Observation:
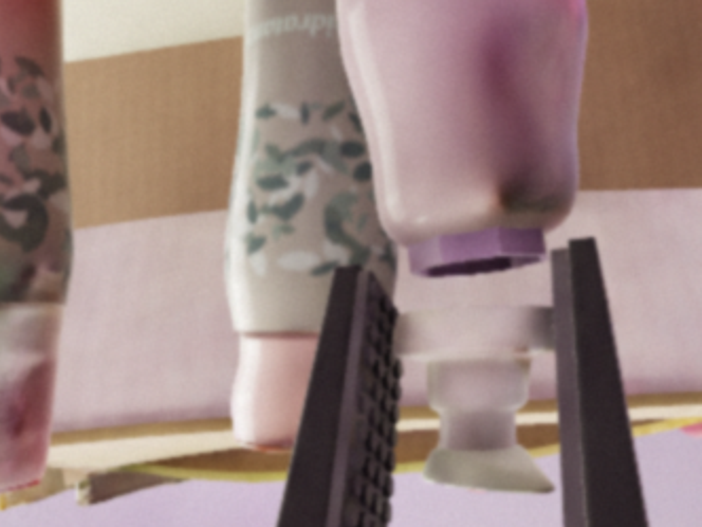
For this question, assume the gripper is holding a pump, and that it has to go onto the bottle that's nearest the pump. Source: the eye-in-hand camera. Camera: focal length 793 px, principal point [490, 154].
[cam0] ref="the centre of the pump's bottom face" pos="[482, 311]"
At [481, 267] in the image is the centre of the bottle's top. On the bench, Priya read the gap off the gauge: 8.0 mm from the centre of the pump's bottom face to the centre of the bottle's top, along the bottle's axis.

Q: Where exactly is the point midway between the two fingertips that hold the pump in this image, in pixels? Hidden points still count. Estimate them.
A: [474, 291]
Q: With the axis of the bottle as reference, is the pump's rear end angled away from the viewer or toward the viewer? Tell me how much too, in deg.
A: 2.1° toward
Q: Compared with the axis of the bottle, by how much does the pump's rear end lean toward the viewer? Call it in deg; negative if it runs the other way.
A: 2.1
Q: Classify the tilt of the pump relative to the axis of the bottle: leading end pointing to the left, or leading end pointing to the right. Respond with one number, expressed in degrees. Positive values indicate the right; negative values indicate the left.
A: 4.6
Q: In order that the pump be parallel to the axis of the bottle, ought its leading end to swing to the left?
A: Yes
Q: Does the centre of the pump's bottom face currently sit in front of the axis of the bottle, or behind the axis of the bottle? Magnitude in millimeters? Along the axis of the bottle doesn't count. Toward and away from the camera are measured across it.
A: Unclear from this view: somewhere between 3.0 mm in front and 10.0 mm behind. I'd look again from closer, or from another side.
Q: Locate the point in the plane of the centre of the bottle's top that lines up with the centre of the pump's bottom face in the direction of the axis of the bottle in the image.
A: [478, 267]
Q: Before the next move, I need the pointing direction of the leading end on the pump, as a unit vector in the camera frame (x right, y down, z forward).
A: [-0.03, -0.96, 0.29]
